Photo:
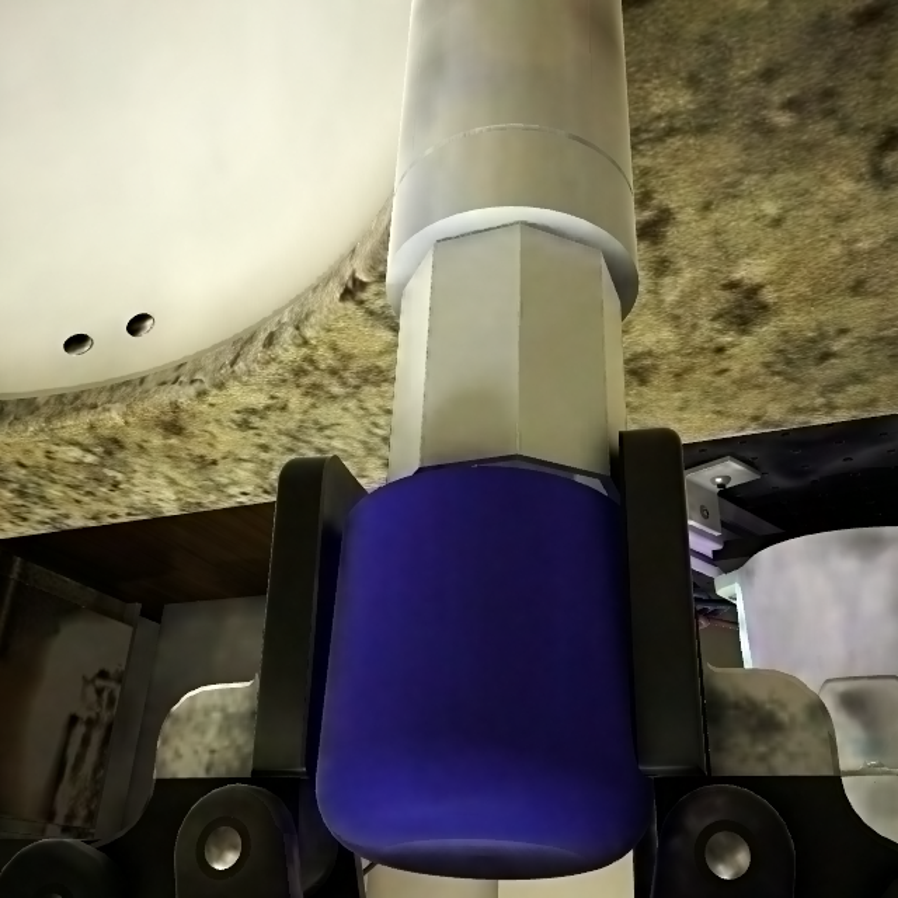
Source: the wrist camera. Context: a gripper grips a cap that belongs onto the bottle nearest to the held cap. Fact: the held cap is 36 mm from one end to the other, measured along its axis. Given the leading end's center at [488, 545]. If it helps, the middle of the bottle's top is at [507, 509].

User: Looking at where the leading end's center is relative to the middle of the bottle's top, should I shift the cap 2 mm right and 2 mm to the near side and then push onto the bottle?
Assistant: Not yet. Tilt the cap's tail end 7 deg to the far side, pivoting on its leading end. Then make that move, and guide it straight on.
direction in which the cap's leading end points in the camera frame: [0.04, -0.83, 0.56]
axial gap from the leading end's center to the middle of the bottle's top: 4 mm
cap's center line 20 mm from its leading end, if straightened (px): [483, 710]
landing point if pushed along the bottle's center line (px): [489, 513]
